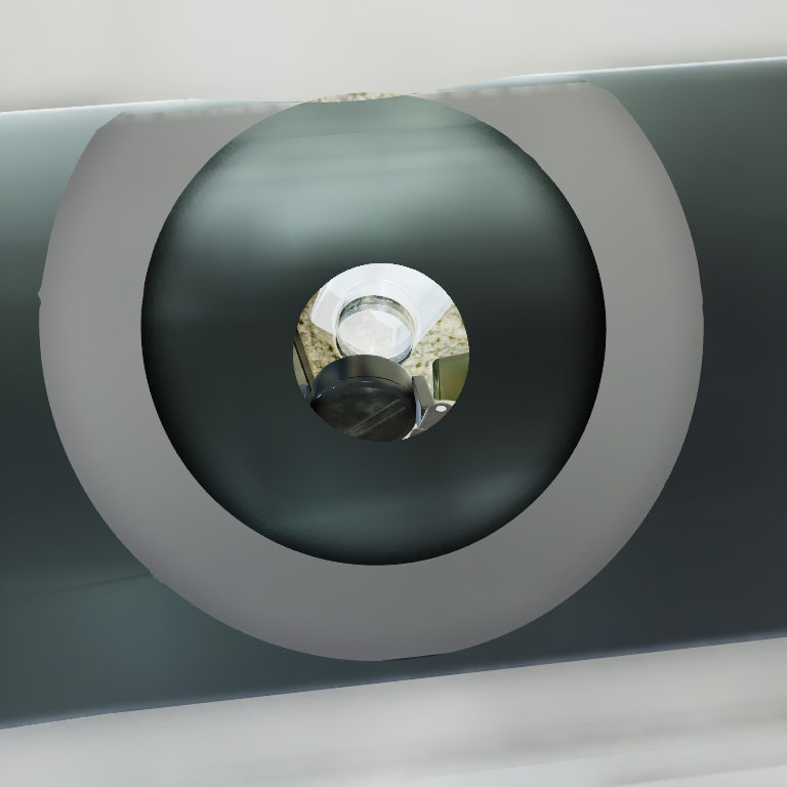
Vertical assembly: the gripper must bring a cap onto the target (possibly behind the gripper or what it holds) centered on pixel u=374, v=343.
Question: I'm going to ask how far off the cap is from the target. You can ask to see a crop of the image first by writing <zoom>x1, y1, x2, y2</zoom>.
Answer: <zoom>270, 270, 450, 450</zoom>
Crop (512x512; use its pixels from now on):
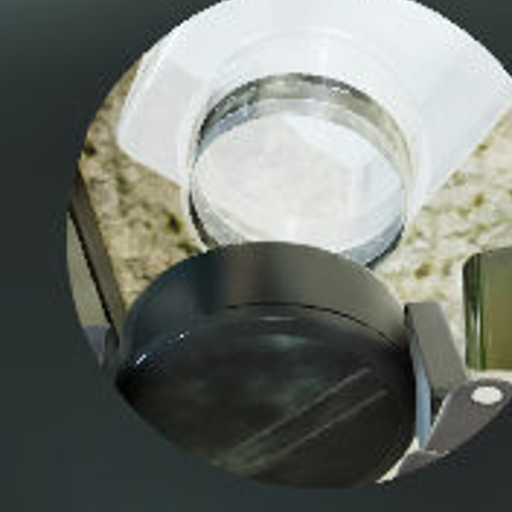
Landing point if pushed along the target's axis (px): (285, 235)
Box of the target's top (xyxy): [180, 107, 414, 297]
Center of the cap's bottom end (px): (266, 349)
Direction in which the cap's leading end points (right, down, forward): [-0.08, -0.72, 0.69]
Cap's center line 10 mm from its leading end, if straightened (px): (260, 387)
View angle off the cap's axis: 46 deg
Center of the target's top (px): (296, 210)

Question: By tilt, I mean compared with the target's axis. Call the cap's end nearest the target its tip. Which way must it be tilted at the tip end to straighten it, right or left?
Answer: right

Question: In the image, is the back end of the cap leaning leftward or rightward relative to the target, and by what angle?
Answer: Rightward, 8°
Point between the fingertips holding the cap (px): (266, 354)

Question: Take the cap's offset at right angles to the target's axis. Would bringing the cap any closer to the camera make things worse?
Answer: No

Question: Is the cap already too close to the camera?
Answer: No
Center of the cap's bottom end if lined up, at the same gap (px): (279, 324)
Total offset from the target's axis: 7.3 mm
